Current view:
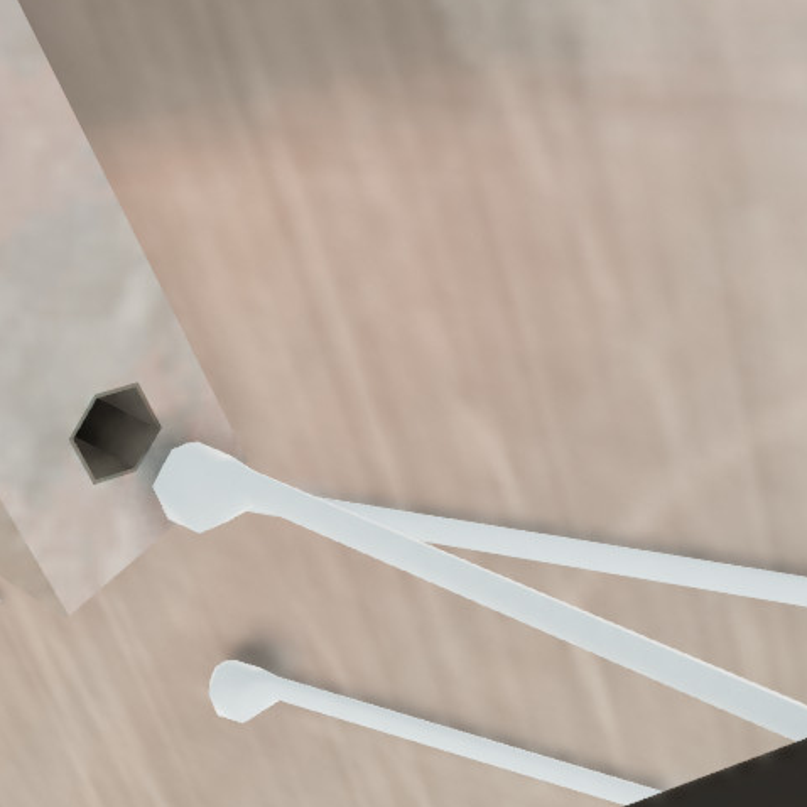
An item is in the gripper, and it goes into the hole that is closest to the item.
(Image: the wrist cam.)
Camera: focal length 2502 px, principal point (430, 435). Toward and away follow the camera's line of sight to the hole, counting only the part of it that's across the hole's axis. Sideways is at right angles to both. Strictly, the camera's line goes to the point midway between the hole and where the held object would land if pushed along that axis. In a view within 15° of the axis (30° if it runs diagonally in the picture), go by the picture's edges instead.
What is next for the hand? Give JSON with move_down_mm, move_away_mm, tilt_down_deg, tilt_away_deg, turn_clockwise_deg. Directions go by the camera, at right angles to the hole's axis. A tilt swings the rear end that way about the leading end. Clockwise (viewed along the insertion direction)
{"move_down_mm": -0.7, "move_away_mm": -4.4, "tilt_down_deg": 3, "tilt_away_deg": -7, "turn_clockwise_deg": 0}
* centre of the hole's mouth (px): (115, 433)
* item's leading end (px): (168, 474)
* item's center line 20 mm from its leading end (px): (427, 587)
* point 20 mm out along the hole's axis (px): (337, 549)
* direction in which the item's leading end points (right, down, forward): [-0.74, -0.29, 0.60]
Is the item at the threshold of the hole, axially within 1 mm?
yes
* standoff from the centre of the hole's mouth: 0.6 mm
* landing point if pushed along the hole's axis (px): (163, 471)
